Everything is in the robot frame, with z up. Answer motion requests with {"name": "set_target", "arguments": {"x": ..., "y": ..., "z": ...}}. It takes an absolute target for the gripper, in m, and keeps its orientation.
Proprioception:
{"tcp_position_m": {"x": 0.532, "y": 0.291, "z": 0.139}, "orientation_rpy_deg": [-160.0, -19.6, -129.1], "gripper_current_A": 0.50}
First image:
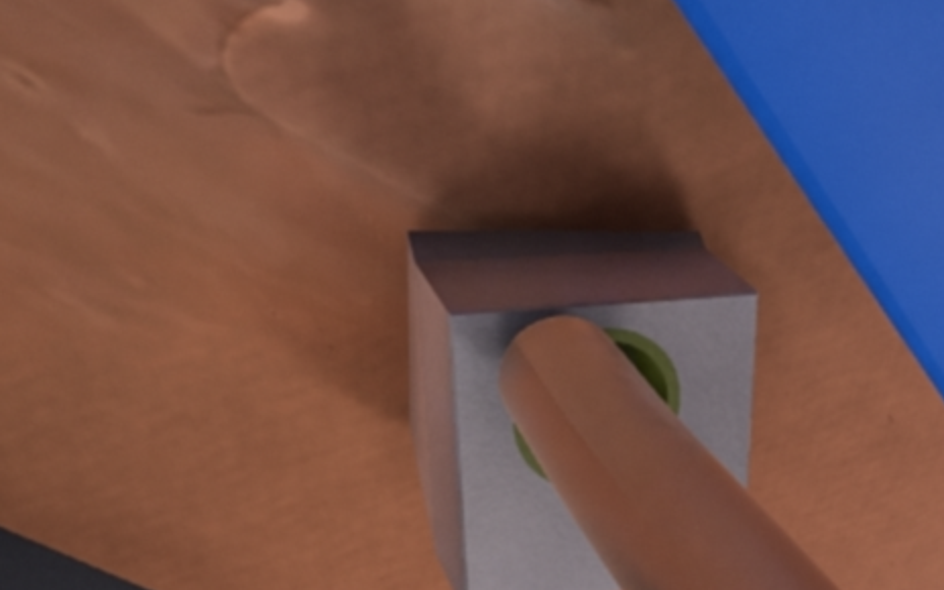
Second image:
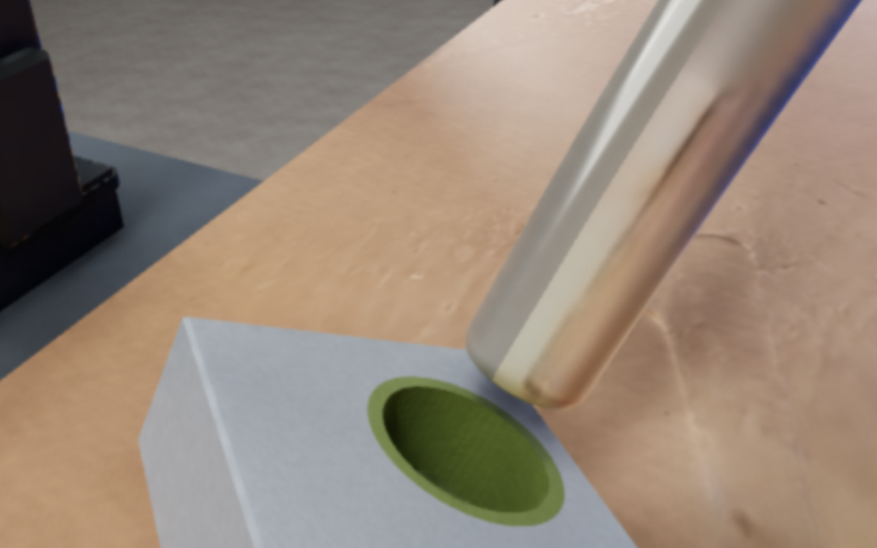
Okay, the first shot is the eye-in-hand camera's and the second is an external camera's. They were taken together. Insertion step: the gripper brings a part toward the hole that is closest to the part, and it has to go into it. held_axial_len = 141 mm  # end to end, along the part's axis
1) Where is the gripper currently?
{"x": 0.532, "y": 0.291, "z": 0.139}
